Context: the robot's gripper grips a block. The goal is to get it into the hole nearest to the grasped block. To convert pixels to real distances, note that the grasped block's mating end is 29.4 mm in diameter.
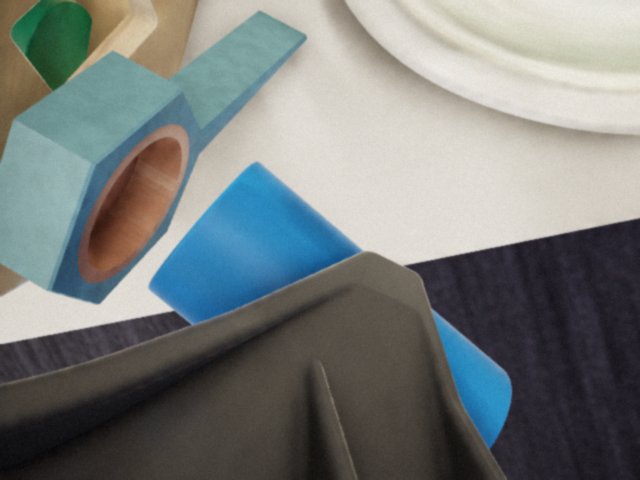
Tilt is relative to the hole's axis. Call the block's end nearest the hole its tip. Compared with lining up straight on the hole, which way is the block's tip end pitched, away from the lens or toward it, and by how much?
Toward the lens, 12°

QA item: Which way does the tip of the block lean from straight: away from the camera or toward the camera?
The tip leans 12° toward the camera.

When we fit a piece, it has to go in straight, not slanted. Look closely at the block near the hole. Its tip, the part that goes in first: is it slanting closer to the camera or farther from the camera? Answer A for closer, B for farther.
A

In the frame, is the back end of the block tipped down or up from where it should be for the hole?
down

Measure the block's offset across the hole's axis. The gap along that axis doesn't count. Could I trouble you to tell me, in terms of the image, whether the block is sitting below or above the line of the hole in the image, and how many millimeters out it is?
Above, 3.0 mm

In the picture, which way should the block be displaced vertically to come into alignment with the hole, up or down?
Down

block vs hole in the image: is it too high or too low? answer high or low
high

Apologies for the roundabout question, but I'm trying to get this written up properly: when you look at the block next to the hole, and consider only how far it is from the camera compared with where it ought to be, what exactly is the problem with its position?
It's too close to the camera

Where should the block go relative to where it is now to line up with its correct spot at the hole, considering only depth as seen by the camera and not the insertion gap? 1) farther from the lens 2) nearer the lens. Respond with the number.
1
